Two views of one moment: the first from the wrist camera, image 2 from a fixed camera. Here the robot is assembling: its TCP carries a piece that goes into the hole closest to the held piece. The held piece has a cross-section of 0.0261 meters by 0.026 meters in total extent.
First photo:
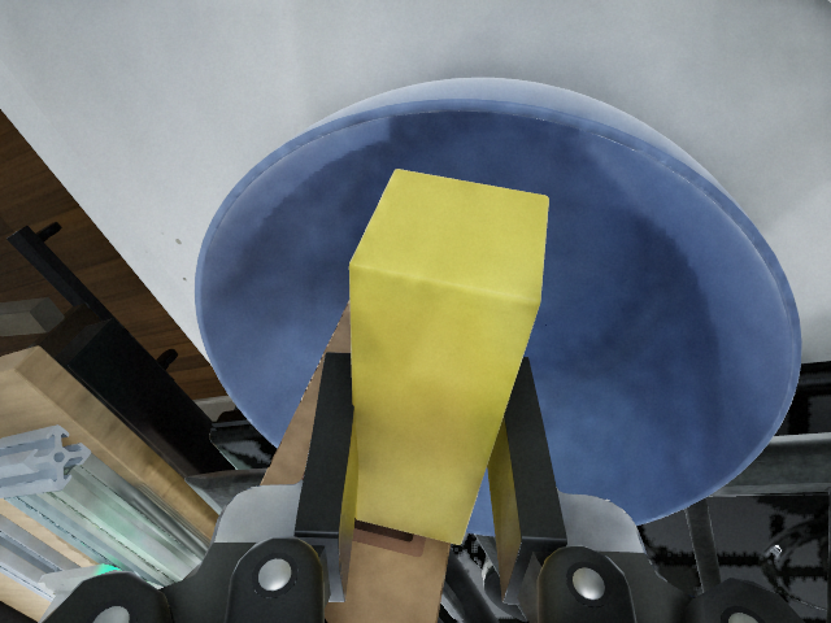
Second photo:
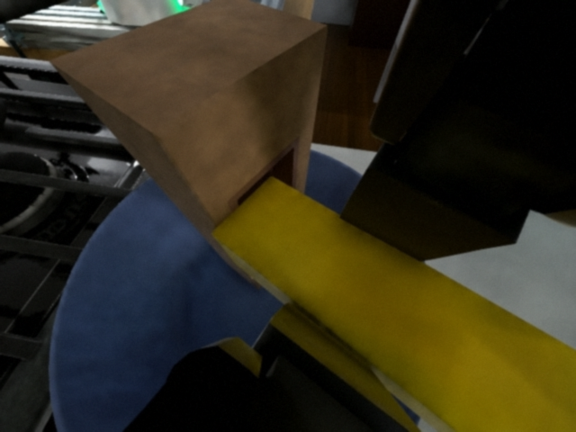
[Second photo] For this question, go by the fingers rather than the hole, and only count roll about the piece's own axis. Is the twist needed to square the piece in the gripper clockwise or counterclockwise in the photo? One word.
counterclockwise

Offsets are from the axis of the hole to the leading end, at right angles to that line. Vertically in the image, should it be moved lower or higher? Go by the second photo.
Higher

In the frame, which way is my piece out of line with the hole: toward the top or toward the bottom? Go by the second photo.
bottom

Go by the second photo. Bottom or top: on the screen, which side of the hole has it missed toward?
bottom

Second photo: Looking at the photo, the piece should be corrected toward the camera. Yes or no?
No

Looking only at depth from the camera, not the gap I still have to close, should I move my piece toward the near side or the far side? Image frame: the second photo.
Toward the far side.

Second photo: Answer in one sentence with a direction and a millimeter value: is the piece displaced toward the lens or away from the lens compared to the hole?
It is displaced 3.9 mm toward the lens.

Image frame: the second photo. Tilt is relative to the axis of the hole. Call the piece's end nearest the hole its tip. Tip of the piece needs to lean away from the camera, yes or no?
No

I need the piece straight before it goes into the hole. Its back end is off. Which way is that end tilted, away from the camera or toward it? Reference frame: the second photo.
Toward the camera.
